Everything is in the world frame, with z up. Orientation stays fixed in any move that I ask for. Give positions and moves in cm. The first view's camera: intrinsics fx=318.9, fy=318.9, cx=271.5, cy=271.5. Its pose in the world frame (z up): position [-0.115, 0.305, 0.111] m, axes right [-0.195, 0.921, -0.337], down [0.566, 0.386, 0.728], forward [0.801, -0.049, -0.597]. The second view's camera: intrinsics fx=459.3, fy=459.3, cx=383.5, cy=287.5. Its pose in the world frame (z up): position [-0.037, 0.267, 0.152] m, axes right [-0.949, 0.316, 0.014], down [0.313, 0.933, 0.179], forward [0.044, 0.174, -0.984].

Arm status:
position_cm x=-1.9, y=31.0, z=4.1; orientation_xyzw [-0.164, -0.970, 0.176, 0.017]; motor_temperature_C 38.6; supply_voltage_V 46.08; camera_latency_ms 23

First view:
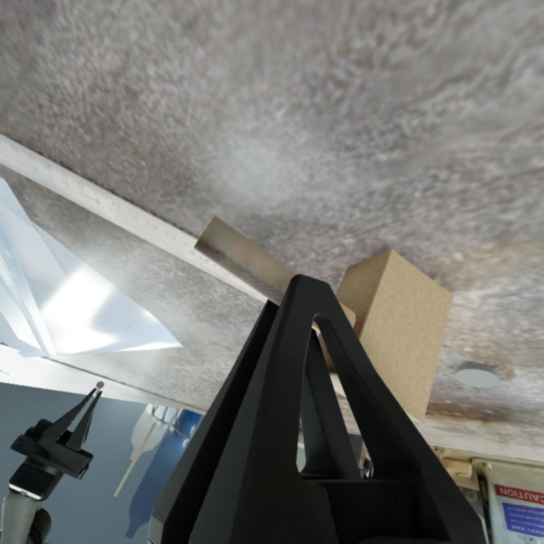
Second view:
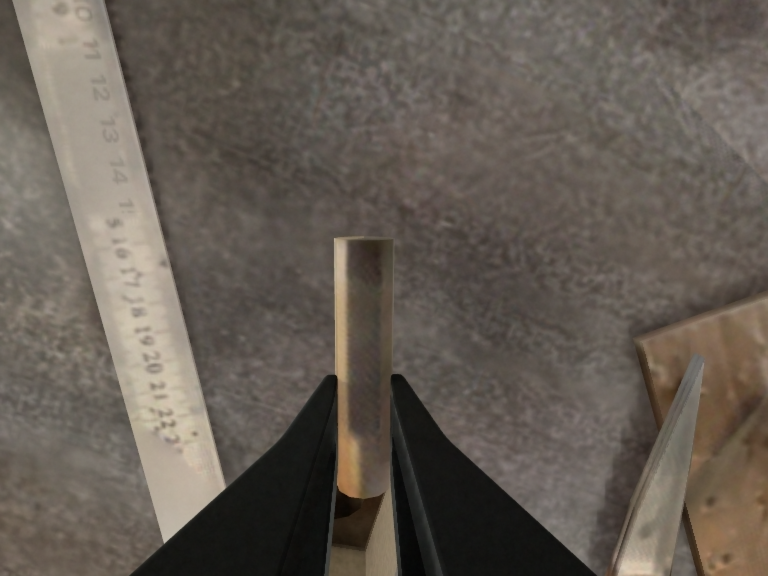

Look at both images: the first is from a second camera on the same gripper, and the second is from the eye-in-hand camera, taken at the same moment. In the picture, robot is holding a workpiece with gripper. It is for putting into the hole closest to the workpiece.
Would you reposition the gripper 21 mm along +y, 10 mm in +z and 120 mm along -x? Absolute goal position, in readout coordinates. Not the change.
x=-13.9, y=33.1, z=5.1
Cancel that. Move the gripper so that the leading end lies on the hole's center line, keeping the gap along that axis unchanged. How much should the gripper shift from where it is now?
x=0.8, y=-0.3, z=-0.1
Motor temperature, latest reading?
38.6 C
